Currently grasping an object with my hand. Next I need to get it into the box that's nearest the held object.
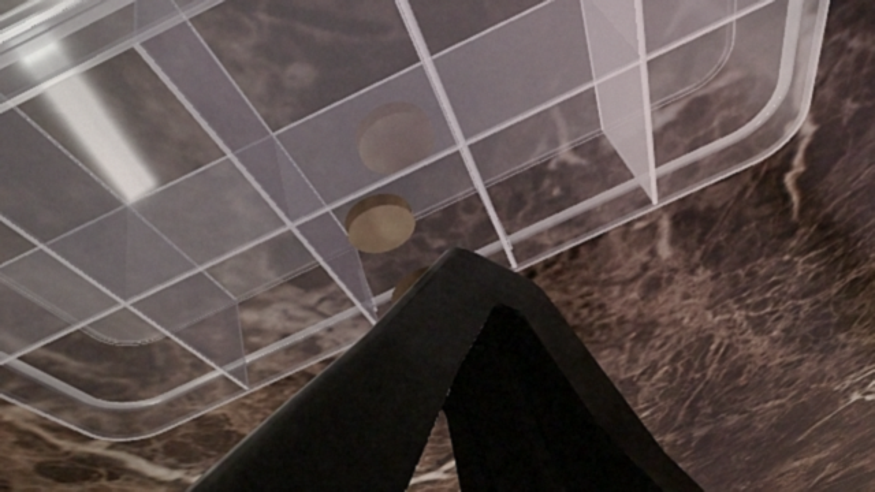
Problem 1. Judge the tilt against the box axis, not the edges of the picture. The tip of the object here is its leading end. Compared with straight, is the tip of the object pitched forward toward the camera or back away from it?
The tip is pitched back away from the camera.
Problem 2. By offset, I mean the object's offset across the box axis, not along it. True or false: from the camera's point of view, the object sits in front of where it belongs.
False
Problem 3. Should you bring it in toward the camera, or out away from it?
In toward the camera
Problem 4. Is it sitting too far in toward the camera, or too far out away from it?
Too far out away from it
